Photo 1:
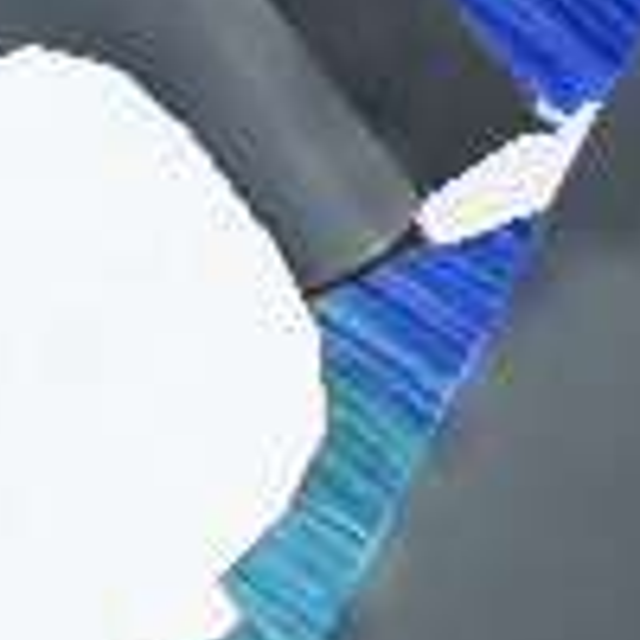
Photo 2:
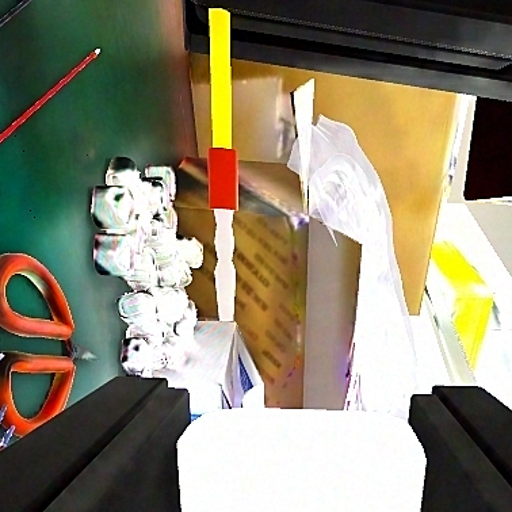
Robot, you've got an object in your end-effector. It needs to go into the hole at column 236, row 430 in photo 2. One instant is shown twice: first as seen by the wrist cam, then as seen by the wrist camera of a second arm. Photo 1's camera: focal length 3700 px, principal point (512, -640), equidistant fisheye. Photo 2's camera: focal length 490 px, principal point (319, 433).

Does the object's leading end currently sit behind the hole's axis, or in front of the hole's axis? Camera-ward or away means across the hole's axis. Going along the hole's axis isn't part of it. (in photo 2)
Behind
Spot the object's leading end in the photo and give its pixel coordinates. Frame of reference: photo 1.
(437, 221)
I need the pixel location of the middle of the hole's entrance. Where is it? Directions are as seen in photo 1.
(139, 280)
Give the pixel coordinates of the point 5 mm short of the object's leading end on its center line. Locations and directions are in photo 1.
(532, 172)
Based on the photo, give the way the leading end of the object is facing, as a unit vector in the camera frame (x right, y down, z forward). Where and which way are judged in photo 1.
[-0.62, 0.47, 0.63]
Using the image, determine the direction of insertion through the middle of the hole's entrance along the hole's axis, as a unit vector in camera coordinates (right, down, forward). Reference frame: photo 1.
[-0.63, 0.47, 0.62]
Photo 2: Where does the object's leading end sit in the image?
(226, 320)
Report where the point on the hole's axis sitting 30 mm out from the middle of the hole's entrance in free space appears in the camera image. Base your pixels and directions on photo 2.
(229, 149)
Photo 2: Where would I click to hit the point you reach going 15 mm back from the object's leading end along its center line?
(223, 178)
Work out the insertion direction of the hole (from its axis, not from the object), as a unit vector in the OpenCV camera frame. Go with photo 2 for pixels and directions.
[-0.04, 0.93, 0.35]
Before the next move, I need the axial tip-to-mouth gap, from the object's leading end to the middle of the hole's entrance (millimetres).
12.7
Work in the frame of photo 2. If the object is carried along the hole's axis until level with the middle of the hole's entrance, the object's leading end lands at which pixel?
(229, 421)
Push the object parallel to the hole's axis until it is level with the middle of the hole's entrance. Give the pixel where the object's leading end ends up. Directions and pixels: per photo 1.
(214, 329)
